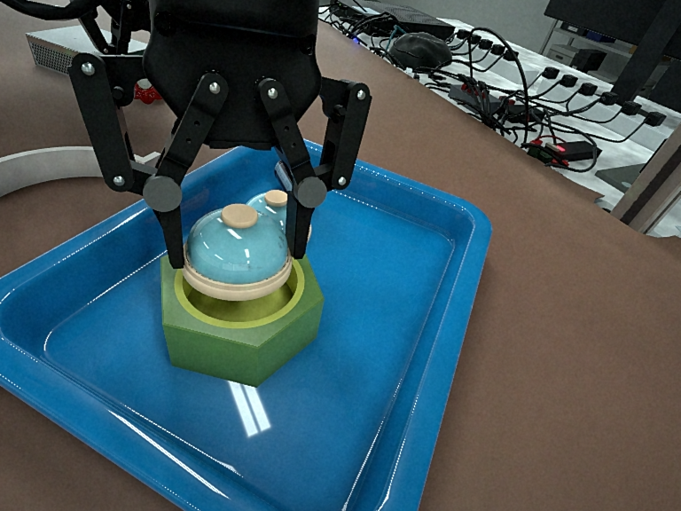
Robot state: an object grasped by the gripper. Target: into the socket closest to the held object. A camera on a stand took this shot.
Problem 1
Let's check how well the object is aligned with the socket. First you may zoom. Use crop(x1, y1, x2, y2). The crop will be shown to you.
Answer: crop(110, 190, 340, 420)
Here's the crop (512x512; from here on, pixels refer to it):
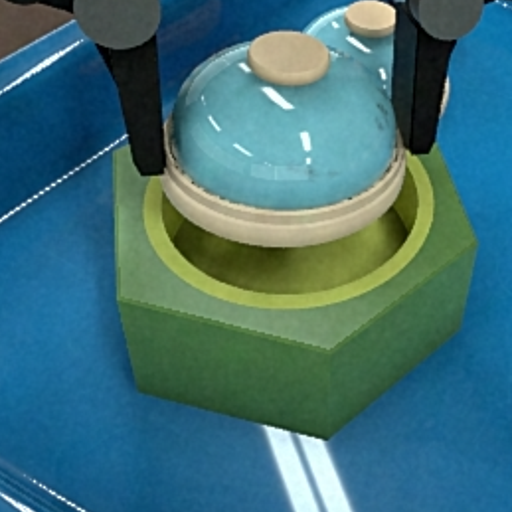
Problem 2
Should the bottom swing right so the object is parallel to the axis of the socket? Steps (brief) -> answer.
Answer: Bottom at [285, 166]
30 mm back along its center line: [288, 79]
If it were straight, that would be at [284, 83]
The difference has a component of 3.9 px right
At about 3.94 px/mm, that's 3.9 / 3.94 = 1.0 mm
Its upper end leans asin(1.0 / 30) = 2° that way, so its bottom points left
=> Yes
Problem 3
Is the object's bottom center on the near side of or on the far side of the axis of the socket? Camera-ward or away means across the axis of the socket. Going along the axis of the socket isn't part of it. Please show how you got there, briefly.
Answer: Bottom at [285, 166], socket at [294, 195]
Gap along the axis ≈ 8.2 mm
Pushed straight in, it lands at [286, 186]
Its miss has a component of 9.3 px to the far side
Scale that way ≈ 2.46 px/mm
Offset = 9.3 / 2.46 = 3.8 mm
=> Far side
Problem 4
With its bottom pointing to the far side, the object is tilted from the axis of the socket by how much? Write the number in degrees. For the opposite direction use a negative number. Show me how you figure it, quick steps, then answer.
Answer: If it were straight, the object would be seen about 46° from end-on
It's seen about 50° from end-on
Its upper end leans 50 - 46 = 4° to the far side, so its bottom points to the near side
=> -4
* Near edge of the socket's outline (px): [295, 294]
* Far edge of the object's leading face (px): [285, 97]
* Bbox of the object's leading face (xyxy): [159, 97, 403, 250]
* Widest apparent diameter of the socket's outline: 257 px
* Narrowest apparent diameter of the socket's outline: 179 px
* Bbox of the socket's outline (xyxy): [161, 115, 418, 294]
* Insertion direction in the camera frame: [-0.17, 0.74, 0.66]
